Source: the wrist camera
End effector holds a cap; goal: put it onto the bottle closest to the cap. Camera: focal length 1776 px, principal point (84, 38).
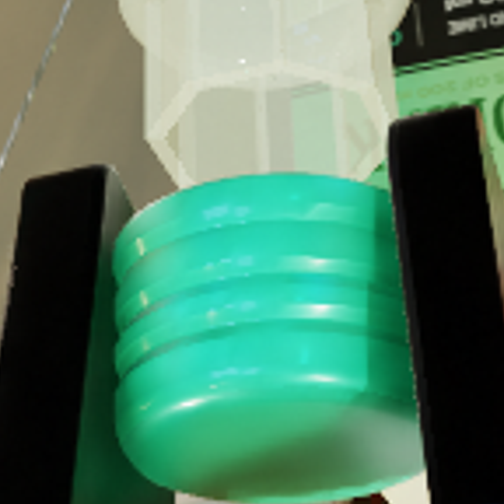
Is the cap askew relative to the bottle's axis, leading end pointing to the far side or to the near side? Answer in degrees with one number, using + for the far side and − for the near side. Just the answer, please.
-7
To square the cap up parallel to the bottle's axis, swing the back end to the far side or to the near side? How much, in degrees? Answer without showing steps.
near side, 7°
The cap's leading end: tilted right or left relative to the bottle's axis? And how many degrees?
0°
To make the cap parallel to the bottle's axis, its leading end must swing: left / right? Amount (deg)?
0°
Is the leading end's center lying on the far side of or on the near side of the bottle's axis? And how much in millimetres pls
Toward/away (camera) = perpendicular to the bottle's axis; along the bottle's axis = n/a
far side, 4.4 mm
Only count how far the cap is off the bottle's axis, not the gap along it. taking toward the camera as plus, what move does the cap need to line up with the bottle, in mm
+4.4 mm
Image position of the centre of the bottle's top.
(272, 139)
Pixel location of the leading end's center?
(273, 243)
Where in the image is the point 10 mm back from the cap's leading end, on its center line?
(280, 361)
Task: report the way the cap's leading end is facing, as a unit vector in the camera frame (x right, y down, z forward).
[0.00, -0.84, 0.54]
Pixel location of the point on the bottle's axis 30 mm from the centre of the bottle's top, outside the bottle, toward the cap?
(291, 487)
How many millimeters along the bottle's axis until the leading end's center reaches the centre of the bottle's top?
7.0 mm
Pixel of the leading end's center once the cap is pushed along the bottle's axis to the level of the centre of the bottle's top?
(269, 171)
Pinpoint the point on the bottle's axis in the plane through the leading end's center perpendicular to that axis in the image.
(276, 212)
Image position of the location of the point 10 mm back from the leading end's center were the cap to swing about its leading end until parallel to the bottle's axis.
(278, 354)
